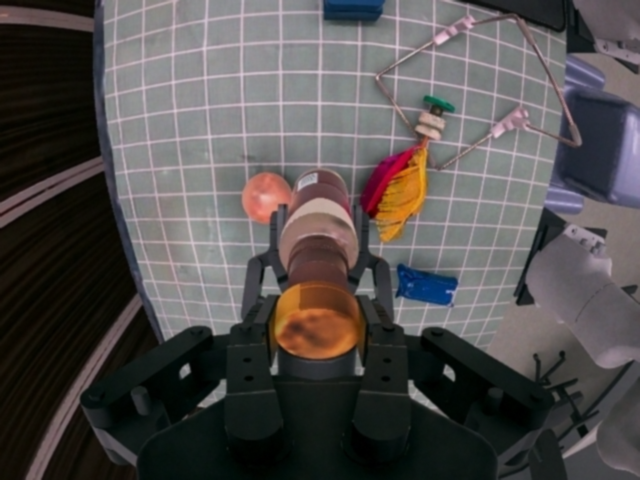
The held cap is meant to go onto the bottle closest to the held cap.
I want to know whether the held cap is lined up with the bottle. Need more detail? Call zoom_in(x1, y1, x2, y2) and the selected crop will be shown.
zoom_in(240, 220, 420, 400)
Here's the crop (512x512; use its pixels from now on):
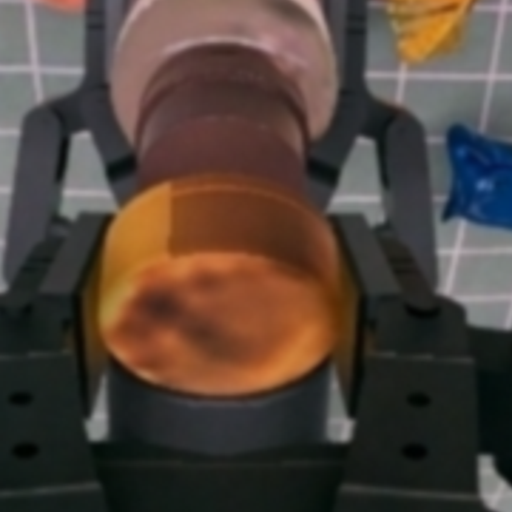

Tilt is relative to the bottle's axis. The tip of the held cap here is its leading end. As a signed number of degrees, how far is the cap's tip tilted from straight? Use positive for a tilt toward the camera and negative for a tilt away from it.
+7°

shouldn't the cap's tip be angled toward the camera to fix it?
no

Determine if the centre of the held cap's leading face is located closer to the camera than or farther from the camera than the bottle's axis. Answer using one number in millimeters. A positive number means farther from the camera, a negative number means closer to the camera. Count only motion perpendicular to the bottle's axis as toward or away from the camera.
-5.7

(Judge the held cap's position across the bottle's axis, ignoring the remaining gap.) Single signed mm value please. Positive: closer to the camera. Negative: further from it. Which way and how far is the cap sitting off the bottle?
5.7
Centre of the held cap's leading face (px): [220, 257]

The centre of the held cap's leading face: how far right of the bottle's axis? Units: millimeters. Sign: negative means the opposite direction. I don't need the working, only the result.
0.0
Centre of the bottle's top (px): [221, 188]
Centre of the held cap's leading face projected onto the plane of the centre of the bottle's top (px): [221, 165]

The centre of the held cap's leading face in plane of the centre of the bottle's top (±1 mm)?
No
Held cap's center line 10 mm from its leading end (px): [220, 302]
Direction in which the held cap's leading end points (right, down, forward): [-0.01, -0.56, 0.83]
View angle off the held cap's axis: 48°
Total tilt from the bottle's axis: 7°
